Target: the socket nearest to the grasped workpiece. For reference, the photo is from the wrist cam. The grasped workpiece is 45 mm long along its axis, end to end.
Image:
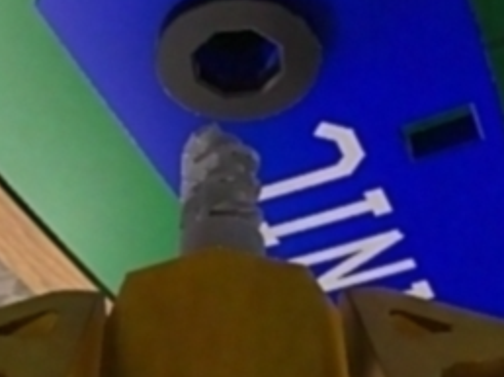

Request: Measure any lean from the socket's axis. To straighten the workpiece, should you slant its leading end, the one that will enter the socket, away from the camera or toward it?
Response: toward
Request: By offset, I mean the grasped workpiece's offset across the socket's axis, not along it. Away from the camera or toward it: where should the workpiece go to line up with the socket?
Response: Toward it
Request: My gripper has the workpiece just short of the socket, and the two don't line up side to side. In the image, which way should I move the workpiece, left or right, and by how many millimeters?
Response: Right, 2.6 mm
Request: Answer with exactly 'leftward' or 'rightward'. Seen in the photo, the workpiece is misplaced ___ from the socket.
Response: leftward
